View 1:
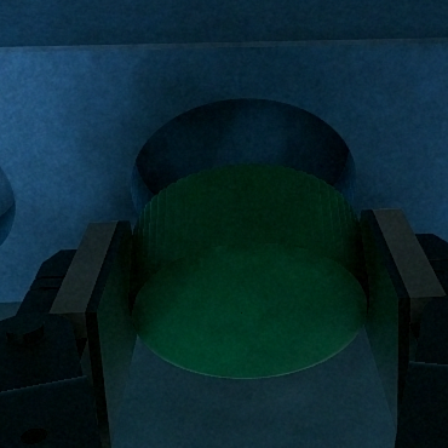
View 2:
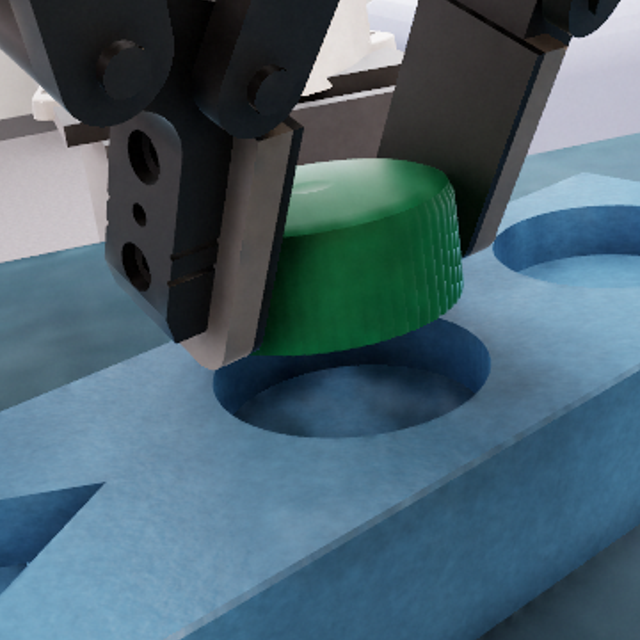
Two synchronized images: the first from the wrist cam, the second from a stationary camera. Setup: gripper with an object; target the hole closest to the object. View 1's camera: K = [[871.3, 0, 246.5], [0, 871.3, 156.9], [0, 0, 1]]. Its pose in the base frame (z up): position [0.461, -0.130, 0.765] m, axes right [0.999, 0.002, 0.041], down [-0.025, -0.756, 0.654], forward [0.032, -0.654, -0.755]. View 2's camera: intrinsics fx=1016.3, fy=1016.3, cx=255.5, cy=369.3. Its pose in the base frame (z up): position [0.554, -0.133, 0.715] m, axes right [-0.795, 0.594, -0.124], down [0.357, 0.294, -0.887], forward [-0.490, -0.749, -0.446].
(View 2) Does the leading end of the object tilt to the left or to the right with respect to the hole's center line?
Right

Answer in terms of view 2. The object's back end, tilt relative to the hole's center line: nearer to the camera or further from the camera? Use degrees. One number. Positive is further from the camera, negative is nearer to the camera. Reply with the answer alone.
+4

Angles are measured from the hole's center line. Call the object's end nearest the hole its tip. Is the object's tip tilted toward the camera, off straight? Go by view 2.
Yes.

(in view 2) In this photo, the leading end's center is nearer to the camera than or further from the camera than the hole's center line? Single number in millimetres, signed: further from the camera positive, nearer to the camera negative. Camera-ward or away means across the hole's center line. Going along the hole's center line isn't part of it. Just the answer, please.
+3.3
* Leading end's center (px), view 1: [246, 242]
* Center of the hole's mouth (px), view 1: [244, 188]
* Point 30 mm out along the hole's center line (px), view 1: [251, 313]
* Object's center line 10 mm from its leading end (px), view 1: [248, 286]
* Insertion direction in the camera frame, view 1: [-0.04, -0.65, 0.76]
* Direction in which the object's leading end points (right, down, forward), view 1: [-0.04, -0.71, 0.70]
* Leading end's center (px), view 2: [325, 300]
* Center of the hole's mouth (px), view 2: [349, 366]
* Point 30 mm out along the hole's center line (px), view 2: [331, 178]
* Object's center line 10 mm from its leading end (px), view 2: [315, 238]
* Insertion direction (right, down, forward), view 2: [0.12, 0.89, 0.45]
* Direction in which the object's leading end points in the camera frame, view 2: [0.16, 0.91, 0.39]
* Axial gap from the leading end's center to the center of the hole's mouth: 10.0 mm
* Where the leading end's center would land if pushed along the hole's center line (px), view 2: [331, 358]
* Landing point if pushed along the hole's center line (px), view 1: [244, 204]
